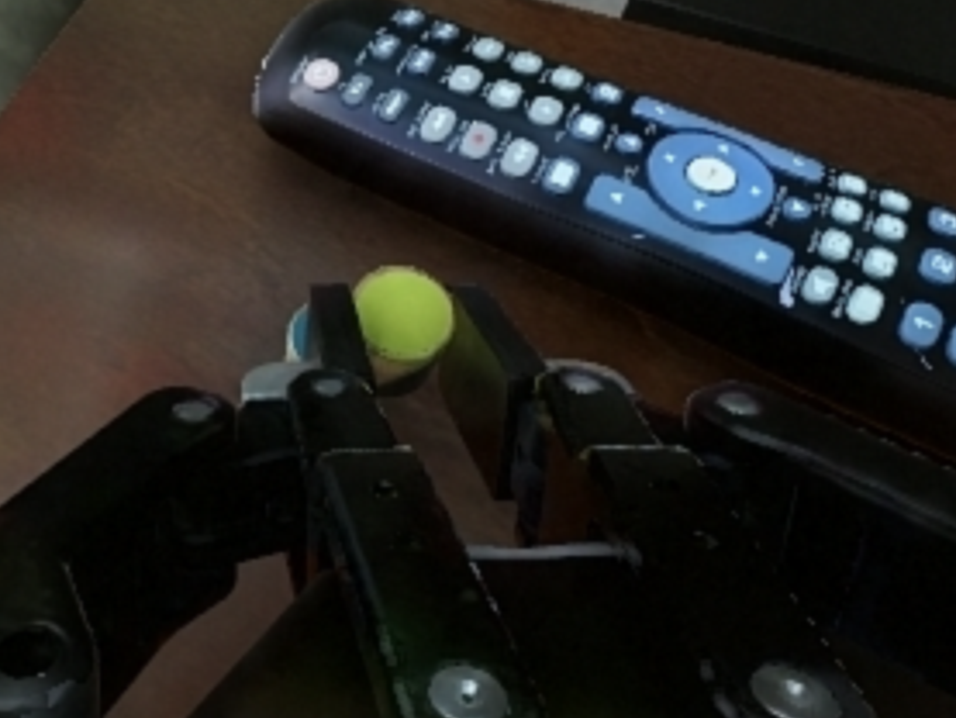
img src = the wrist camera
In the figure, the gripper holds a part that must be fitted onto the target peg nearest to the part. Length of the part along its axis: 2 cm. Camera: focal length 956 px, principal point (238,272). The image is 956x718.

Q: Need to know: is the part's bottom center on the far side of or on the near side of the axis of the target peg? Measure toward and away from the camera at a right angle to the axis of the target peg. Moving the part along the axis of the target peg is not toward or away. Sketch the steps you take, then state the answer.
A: Bottom at (385,353), target peg at (334,332)
Gap along the axis ≈ 2.5 mm
Pushed straight on, it lands at (384,359)
Its miss has a component of 16.0 px to the near side
Scale that way ≈ 4.42 px/mm
Offset = 16.0 / 4.42 = 3.6 mm
Answer: Near side

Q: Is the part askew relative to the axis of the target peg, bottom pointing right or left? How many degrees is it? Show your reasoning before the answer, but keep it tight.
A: Bottom at (385,353)
10 mm back along its center line: (394,332)
If it were straight, that would be at (392,325)
The difference has a component of 2.9 px right
At about 5.6 px/mm, that's 2.9 / 5.6 = 0.5 mm
Its upper end leans asin(0.5 / 10) = 3° that way, so its bottom points left
Answer: Left, 3°

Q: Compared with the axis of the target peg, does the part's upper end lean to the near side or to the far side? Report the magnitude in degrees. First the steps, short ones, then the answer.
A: Bottom at (385,353)
10 mm back along its center line: (394,332)
If it were straight, that would be at (392,325)
The difference has a component of 6.2 px to the near side
At about 4.66 px/mm, that's 6.2 / 4.66 = 1.3 mm
Its upper end leans asin(1.3 / 10) = 7° that way, so its bottom points to the far side
Answer: Near side, 7°

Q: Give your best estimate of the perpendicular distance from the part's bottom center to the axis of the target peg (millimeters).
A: 11.0 mm
